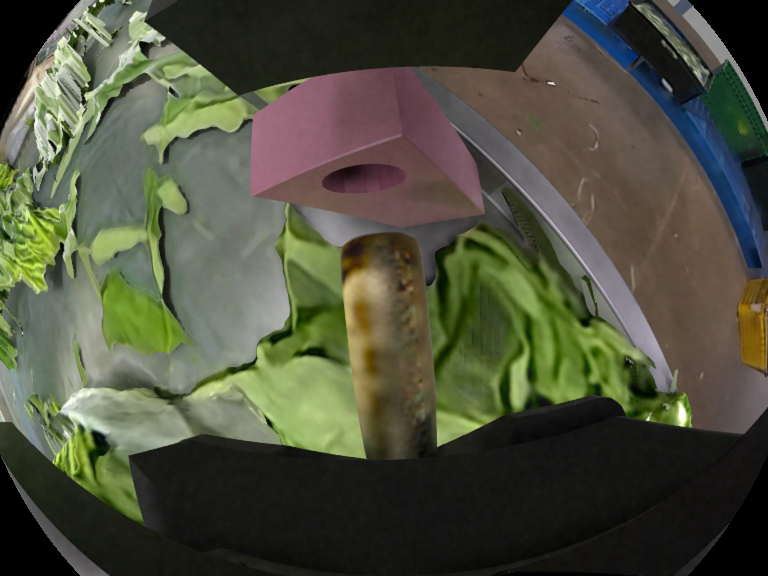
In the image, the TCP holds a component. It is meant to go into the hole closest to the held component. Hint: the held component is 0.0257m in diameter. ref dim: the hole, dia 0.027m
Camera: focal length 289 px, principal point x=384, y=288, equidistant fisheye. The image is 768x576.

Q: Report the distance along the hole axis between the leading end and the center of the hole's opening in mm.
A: 19 mm
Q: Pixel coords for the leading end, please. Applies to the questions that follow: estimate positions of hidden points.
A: x=378, y=239
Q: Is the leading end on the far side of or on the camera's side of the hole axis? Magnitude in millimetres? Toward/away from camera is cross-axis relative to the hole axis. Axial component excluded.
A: 2 mm to the far side
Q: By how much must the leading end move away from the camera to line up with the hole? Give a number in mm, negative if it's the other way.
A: -2
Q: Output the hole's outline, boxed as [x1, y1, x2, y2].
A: [321, 164, 406, 193]
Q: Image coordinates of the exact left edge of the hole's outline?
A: x=322, y=185
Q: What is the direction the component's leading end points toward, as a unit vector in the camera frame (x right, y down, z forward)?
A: [-0.11, -0.99, 0.04]
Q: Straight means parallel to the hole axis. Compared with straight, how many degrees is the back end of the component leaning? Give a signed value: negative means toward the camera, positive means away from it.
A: -5°
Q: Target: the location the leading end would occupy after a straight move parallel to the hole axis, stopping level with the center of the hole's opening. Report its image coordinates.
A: x=372, y=181
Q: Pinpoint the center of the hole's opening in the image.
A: x=364, y=180
